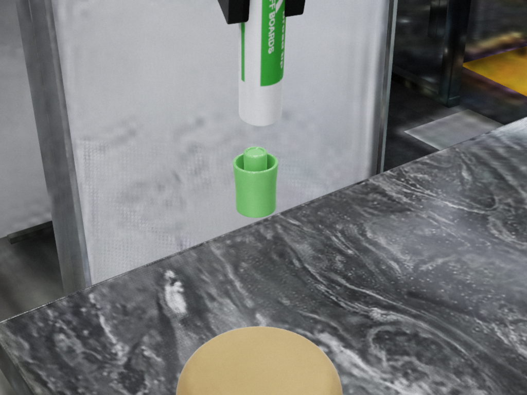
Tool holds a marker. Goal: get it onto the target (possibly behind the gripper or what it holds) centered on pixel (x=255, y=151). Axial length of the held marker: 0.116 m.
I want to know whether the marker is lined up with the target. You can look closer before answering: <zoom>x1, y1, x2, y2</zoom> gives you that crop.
<zoom>170, 20, 340, 190</zoom>
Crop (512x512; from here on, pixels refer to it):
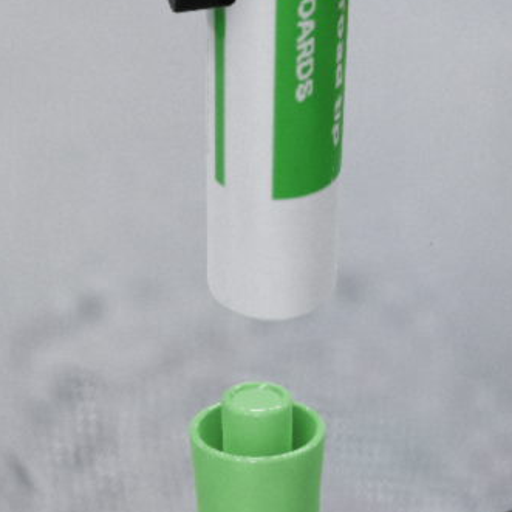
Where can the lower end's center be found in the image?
(271, 284)
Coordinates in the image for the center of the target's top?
(256, 396)
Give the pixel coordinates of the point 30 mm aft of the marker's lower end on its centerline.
(275, 86)
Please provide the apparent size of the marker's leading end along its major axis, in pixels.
128 px
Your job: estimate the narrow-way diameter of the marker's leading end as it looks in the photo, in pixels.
76 px
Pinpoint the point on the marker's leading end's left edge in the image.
(207, 284)
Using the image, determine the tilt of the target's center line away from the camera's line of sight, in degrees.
62°
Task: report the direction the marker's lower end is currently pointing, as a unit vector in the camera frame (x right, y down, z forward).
[-0.02, 0.75, 0.67]
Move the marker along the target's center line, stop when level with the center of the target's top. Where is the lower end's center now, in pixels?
(272, 398)
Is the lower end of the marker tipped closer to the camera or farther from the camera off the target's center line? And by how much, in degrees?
farther, 11°
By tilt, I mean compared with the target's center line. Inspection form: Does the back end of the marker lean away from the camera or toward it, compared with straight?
The back end leans 11° toward the camera.
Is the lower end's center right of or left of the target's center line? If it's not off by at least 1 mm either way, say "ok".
right
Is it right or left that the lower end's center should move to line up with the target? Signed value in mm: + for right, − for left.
-2
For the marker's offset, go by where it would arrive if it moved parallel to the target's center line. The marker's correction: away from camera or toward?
Away from the camera.
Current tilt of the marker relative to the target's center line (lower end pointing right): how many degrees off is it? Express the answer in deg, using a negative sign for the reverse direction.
-1
